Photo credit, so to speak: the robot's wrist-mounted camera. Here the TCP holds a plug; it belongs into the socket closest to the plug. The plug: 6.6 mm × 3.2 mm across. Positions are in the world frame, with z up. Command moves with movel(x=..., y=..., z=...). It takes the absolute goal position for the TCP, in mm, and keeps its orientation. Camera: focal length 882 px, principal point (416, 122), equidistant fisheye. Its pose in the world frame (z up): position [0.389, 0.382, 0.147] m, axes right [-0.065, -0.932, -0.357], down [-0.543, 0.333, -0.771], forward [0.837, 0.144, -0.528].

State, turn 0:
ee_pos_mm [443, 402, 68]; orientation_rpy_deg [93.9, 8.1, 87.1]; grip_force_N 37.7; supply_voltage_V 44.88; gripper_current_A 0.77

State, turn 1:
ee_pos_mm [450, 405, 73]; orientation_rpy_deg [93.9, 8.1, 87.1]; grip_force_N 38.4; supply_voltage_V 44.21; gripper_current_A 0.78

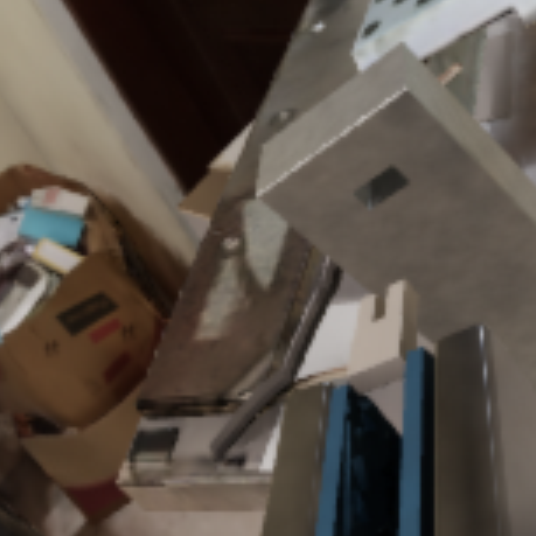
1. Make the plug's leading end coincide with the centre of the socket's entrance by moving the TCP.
movel(x=478, y=407, z=68)
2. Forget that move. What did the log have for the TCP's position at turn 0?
[443, 402, 68]
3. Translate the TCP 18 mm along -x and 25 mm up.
movel(x=432, y=405, z=98)
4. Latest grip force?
38.4 N
